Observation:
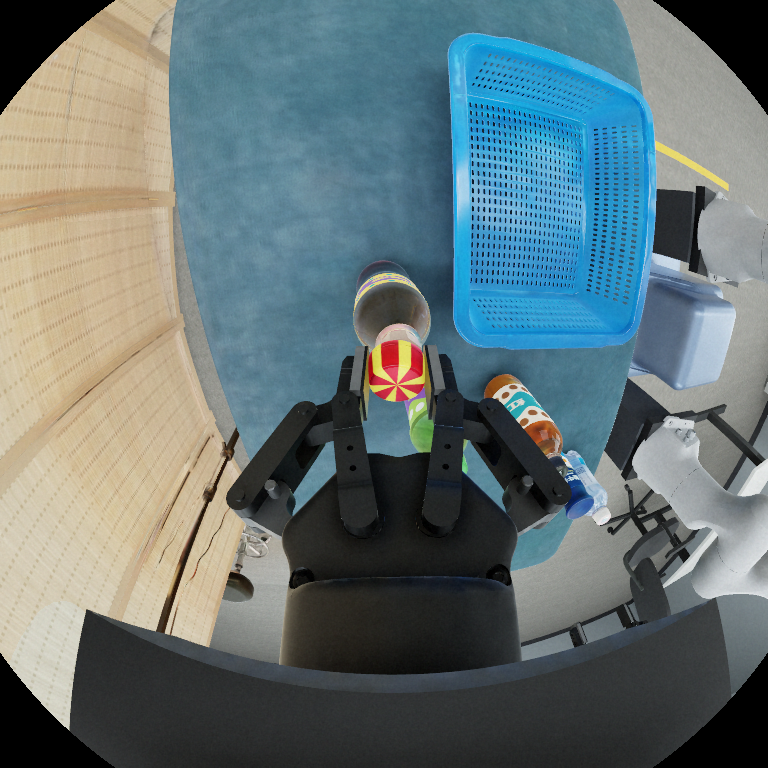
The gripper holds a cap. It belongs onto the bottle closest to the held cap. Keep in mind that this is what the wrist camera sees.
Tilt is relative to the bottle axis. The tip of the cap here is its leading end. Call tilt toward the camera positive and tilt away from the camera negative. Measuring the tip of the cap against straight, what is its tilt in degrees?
+17°

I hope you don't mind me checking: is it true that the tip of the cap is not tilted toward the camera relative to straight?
No

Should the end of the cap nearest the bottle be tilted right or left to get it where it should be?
left

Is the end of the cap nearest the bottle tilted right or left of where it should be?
right

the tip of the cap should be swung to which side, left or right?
left

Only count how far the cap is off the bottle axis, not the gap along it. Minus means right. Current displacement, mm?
3.4 mm

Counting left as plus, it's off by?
3.4 mm

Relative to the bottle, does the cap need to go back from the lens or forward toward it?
Back from the lens, 3.0 mm.

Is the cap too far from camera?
No
